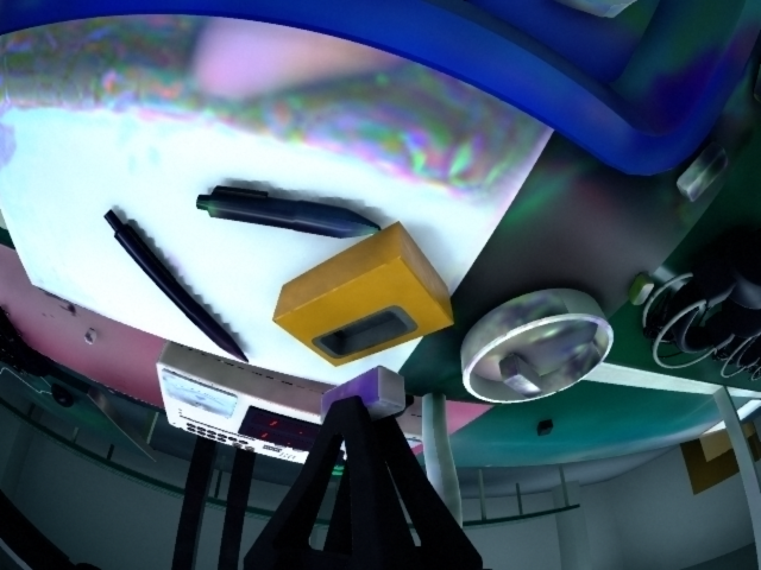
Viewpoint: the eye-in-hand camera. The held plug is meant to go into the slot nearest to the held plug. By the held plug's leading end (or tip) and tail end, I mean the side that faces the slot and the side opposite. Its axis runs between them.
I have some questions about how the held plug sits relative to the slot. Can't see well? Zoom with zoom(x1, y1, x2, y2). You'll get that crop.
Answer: zoom(280, 280, 420, 420)
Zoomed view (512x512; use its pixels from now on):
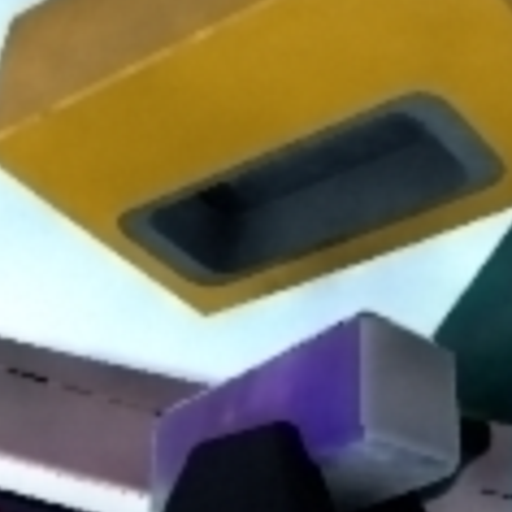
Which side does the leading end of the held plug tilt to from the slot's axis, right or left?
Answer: left
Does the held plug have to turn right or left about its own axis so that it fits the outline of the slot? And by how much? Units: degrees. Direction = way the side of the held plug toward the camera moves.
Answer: right, 11°
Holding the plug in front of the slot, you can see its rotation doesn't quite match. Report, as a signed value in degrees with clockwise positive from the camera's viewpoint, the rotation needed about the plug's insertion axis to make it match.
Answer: +11 degrees
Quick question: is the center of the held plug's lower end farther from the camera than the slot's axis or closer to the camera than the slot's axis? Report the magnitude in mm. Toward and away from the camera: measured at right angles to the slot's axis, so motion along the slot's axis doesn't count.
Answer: farther, 8.6 mm
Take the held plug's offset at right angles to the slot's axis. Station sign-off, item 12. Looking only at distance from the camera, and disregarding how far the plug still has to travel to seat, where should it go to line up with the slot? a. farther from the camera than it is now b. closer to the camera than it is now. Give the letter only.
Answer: b
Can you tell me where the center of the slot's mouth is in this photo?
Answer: (303, 201)
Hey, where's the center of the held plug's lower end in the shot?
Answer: (295, 378)
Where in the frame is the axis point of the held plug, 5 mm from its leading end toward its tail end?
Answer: (295, 417)
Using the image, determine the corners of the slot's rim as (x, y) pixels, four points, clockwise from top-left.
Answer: (137, 217), (405, 105), (479, 181), (219, 278)
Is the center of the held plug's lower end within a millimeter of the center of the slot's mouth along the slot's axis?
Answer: no
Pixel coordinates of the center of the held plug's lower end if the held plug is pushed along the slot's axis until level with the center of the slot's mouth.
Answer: (303, 242)
